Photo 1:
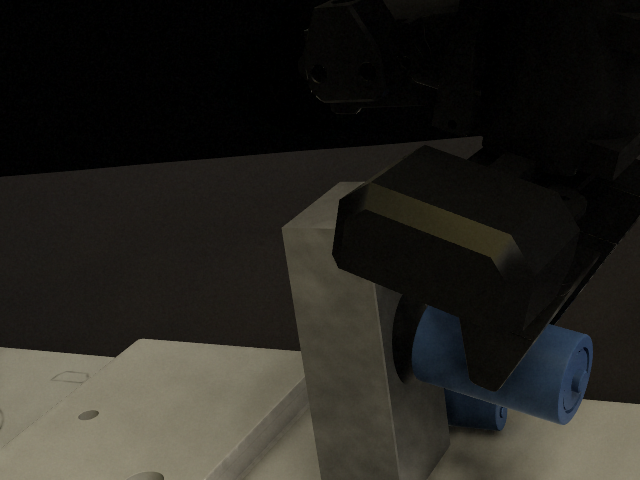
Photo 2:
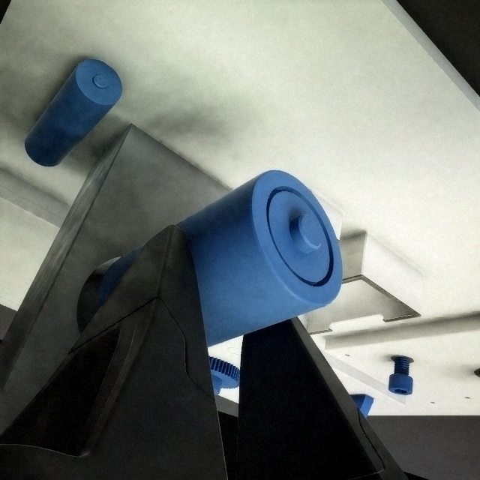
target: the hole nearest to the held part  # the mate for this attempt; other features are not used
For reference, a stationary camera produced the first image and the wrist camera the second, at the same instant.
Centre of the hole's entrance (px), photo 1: (410, 336)
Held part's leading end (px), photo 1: (430, 337)
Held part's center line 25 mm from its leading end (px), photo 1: (491, 355)
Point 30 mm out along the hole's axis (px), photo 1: (486, 340)
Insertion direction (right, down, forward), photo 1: [-0.90, -0.02, 0.44]
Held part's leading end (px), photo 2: (146, 308)
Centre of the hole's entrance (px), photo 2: (136, 313)
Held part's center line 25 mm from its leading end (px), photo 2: (203, 281)
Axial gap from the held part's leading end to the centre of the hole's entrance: 7.6 mm
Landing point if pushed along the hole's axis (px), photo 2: (134, 312)
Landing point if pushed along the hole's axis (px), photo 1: (411, 336)
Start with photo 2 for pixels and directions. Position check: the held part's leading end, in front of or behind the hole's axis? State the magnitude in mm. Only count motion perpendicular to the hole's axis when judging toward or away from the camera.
0.2 mm in front
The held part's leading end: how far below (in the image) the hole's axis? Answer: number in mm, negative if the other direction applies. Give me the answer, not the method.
-0.4
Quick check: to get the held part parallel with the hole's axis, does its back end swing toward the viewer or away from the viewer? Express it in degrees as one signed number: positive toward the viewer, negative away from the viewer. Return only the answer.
+12
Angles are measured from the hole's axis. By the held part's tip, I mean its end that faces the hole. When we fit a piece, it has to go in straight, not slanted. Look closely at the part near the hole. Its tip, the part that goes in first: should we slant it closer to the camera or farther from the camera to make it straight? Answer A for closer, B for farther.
B
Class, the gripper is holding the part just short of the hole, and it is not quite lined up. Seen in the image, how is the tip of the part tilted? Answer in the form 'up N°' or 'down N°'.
down 3°
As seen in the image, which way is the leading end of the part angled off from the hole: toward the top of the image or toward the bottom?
bottom
